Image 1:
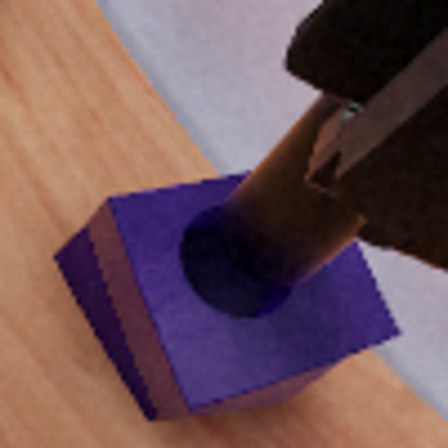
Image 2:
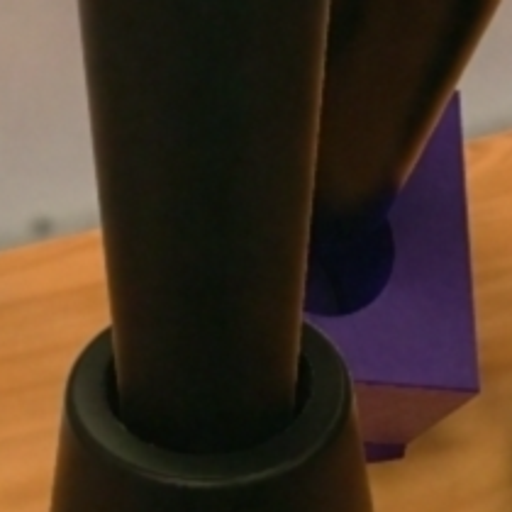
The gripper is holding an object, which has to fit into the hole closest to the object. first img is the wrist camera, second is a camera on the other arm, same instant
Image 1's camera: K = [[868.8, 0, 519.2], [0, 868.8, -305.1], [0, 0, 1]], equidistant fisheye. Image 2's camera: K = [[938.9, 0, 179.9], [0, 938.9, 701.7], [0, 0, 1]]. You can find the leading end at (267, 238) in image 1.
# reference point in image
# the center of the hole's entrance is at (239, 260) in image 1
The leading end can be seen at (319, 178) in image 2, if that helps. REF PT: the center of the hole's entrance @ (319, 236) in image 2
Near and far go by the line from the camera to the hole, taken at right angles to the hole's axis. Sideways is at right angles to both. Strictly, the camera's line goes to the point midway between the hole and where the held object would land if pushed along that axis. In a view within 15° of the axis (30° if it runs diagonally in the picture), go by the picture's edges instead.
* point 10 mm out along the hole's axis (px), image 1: (250, 253)
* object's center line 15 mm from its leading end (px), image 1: (287, 220)
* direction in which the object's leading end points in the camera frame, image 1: [-0.57, 0.76, 0.31]
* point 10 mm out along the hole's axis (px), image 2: (338, 211)
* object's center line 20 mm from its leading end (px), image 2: (347, 108)
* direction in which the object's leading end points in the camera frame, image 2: [-0.15, 0.18, 0.97]
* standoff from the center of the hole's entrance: 8.7 mm
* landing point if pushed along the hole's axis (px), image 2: (303, 201)
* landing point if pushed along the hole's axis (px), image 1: (257, 244)
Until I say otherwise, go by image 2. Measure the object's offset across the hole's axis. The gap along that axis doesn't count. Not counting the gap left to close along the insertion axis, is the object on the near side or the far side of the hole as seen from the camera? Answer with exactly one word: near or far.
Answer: far
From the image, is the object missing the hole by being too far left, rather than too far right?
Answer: Yes
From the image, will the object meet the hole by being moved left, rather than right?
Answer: No
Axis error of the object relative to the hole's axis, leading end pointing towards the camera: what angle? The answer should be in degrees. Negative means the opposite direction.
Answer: 0
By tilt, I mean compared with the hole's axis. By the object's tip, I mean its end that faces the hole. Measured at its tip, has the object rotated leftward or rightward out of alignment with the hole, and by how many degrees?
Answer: Rightward, 9°
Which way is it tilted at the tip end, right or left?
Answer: right
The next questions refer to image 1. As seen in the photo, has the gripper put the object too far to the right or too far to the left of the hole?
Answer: It has put it too far to the right.
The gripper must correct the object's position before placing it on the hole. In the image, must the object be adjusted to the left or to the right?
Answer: To the left
